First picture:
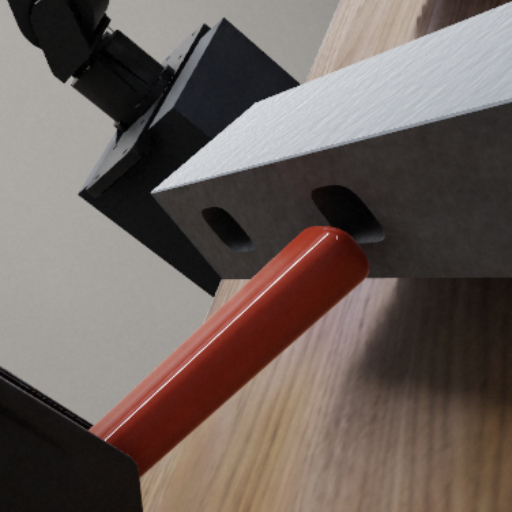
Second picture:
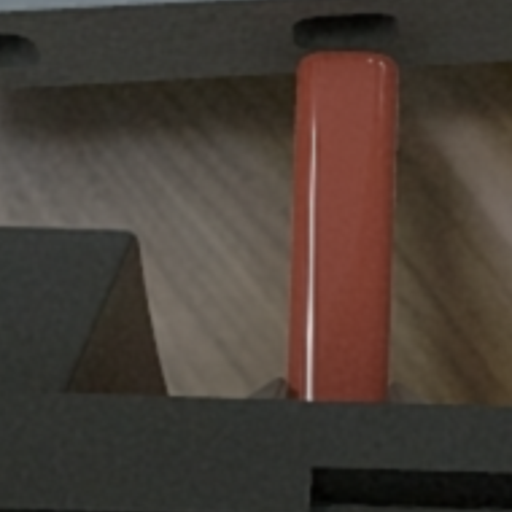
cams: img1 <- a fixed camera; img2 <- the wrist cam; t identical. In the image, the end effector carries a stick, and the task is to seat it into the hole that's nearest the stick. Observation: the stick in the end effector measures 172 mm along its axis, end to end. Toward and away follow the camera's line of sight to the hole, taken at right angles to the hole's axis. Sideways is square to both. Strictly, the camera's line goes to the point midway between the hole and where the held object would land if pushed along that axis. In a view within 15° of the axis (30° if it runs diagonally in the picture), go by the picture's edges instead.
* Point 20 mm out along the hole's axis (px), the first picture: (277, 281)
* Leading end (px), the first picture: (346, 242)

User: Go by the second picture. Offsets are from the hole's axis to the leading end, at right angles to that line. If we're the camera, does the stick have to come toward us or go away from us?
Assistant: toward us

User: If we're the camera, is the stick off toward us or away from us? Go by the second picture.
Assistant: away from us
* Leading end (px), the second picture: (348, 58)
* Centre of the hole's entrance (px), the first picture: (346, 214)
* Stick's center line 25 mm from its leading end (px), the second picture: (344, 180)

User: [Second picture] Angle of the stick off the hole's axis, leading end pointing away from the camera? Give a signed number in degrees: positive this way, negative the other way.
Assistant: 0

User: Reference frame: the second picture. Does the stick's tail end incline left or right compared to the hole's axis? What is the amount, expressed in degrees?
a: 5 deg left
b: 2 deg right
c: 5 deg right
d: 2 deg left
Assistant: a

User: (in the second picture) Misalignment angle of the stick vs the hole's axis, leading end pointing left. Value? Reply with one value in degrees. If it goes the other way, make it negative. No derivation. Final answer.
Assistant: -5
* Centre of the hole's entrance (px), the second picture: (346, 32)
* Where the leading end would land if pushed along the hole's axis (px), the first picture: (359, 230)
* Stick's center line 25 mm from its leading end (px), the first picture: (255, 327)
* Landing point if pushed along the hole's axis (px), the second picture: (347, 41)
